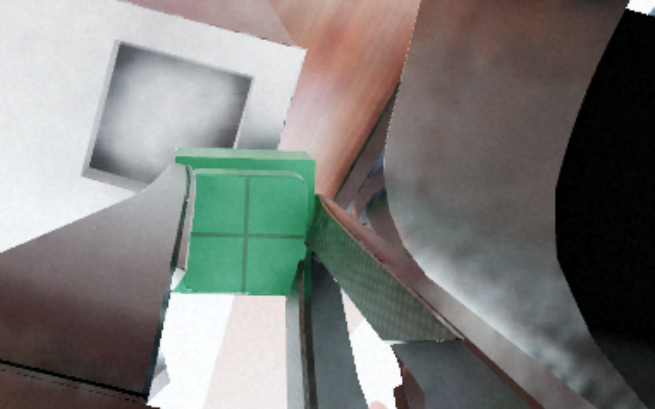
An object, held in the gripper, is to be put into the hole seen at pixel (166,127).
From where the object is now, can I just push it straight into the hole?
No. Tilt the object's back end 4° left, pivoting on its leading end. Twist it 13° clockwise, as seen from its back end. Move the object 20 mm left and 18 mm toward the camera. Then push it straight in.
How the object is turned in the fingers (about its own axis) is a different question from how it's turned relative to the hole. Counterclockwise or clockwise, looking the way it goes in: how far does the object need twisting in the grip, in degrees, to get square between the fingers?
clockwise, 12 degrees
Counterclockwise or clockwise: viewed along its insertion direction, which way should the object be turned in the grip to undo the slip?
It should be turned clockwise in the grip.
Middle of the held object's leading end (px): (238, 213)
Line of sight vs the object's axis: 20°
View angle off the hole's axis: 13°
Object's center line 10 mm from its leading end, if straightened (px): (240, 229)
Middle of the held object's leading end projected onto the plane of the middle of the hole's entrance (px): (238, 207)
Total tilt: 4°
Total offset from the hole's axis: 27 mm
